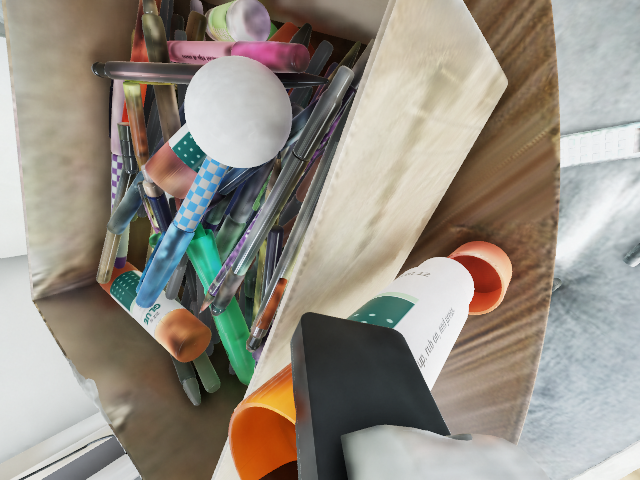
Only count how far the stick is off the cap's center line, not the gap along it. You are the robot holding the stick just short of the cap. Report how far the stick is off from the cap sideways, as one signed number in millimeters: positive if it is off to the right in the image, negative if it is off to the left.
-8.3 mm

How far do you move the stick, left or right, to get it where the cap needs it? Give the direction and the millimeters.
8.3 mm right

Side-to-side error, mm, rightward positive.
-8.3 mm

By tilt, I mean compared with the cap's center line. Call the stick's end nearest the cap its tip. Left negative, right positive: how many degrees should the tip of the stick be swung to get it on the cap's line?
1.6°

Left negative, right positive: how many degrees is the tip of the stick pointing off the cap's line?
-1.6°
